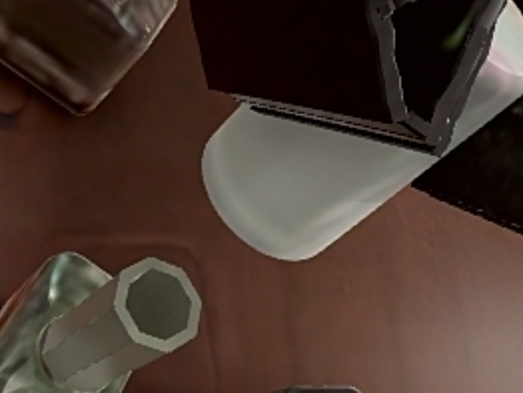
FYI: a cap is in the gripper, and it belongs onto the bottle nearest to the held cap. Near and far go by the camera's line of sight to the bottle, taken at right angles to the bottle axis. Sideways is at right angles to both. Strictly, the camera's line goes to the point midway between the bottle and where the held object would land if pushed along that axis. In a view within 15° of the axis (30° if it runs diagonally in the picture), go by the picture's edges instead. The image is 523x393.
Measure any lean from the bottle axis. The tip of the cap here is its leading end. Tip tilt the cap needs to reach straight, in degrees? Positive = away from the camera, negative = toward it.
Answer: +4.8°
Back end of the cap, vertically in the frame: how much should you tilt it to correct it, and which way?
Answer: 5.4°, down
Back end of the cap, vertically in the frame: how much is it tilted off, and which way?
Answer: 5.4°, up
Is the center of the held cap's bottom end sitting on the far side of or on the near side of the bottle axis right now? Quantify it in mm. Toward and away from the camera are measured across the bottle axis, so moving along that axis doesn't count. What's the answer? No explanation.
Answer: 4.3 mm to the far side
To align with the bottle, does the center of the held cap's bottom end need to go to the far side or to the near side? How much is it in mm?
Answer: 4.3 mm to the near side
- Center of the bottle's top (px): x=158, y=304
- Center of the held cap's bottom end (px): x=270, y=189
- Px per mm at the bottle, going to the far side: 6.9
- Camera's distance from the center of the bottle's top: 9.7 cm
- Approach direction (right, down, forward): [-0.49, 0.33, 0.81]
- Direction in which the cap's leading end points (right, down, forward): [-0.49, 0.44, 0.75]
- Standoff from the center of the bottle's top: 23.4 mm
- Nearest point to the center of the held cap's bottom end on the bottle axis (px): x=265, y=237
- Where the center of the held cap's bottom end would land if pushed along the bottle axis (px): x=166, y=263
